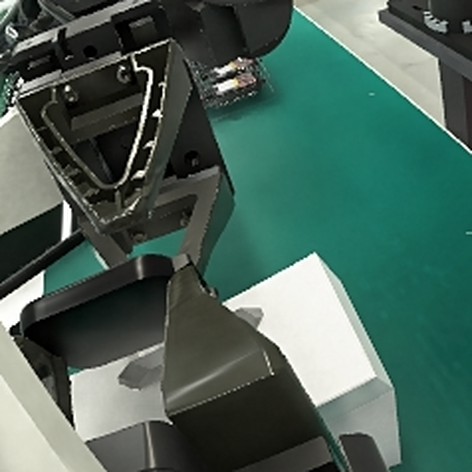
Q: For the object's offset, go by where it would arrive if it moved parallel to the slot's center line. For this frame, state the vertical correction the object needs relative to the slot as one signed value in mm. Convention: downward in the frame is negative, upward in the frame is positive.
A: +2 mm

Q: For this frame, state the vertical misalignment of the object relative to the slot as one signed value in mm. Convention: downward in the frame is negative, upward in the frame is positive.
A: -2 mm

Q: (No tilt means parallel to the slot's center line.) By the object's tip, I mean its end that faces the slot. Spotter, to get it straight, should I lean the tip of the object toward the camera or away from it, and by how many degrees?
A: Toward the camera, 3.3°

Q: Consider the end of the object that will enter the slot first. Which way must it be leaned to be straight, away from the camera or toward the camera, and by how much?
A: Toward the camera, 3.3°

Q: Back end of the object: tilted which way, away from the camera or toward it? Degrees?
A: Toward the camera, 3.3°

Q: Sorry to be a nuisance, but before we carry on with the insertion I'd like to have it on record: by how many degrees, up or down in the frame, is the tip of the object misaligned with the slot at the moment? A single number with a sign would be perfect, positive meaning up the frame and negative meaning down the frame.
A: -8.2°
